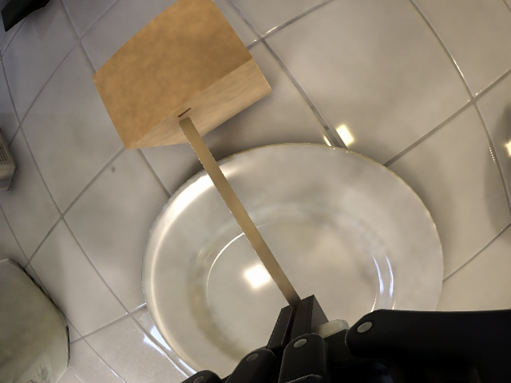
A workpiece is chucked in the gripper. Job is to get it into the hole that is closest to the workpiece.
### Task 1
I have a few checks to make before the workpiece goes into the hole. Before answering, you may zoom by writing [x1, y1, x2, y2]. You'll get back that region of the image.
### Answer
[150, 80, 250, 180]
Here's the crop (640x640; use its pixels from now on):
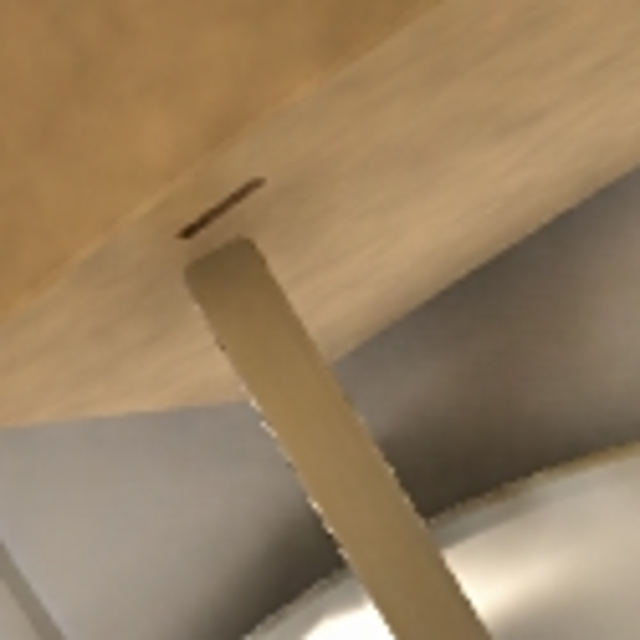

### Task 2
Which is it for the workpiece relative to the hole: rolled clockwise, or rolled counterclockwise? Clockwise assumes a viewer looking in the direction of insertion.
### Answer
Clockwise

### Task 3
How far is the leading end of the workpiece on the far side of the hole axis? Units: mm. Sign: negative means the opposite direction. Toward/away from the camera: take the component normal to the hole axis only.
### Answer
5.2

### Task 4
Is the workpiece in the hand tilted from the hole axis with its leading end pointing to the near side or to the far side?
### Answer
Far side

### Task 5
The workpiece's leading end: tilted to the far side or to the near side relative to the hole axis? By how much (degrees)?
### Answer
6° to the far side
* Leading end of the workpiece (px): (213, 254)
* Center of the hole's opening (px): (221, 208)
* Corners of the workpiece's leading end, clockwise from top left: (176, 270), (248, 231), (250, 238), (179, 277)
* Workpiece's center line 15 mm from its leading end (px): (323, 444)
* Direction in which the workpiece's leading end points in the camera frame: [-0.52, -0.86, 0.01]
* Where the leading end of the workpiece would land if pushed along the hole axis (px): (207, 243)
